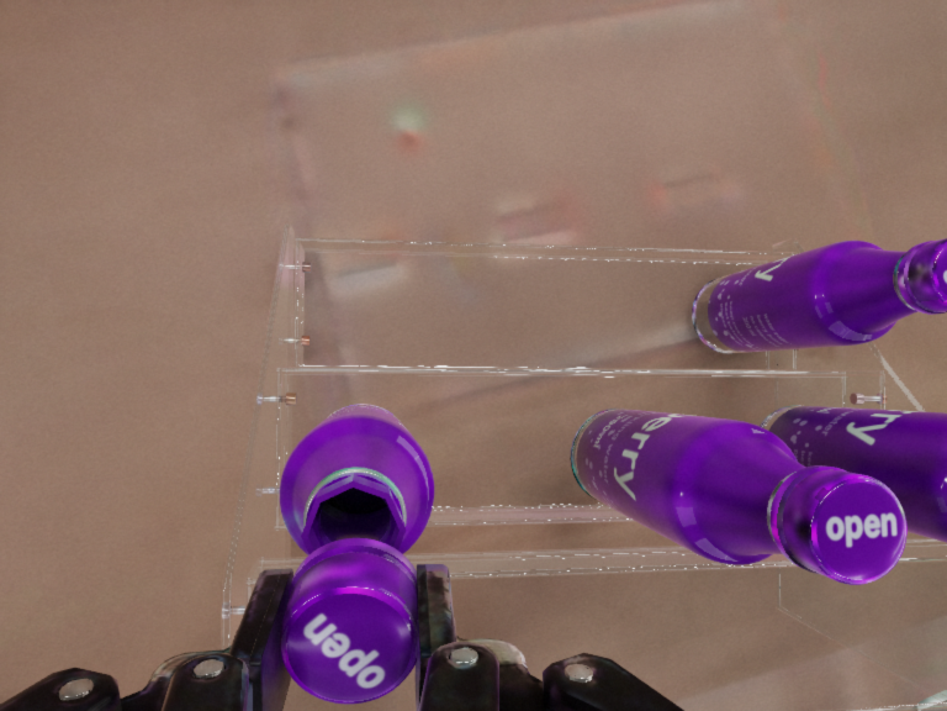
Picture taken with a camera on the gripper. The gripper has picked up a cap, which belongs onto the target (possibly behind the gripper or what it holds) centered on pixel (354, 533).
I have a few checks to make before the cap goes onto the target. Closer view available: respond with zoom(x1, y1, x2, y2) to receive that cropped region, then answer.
zoom(170, 361, 520, 711)
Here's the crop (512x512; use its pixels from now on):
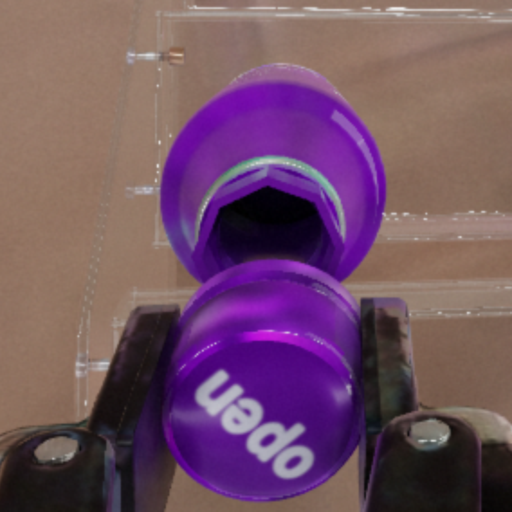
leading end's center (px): [272, 346]
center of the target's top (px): [269, 252]
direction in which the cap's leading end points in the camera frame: [-0.08, -0.25, 0.96]
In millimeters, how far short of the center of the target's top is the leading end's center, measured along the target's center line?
Hard to tell from nearly end-on: probably 3 to 21 mm. A side view would settle it.
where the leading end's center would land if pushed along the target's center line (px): [273, 329]
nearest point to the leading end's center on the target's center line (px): [268, 265]
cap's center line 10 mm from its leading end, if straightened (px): [271, 367]
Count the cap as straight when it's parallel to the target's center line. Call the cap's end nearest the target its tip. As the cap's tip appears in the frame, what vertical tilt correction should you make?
Tip tilted down
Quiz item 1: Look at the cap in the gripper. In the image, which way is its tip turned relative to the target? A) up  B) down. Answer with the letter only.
A
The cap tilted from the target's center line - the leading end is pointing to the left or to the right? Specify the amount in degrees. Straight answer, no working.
right, 3.1°
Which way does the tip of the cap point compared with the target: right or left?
Right
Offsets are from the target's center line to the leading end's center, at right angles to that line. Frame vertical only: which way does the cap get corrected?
Toward the top
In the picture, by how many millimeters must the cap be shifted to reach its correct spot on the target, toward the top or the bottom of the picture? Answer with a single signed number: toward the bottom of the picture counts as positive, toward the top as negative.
-12.2 mm
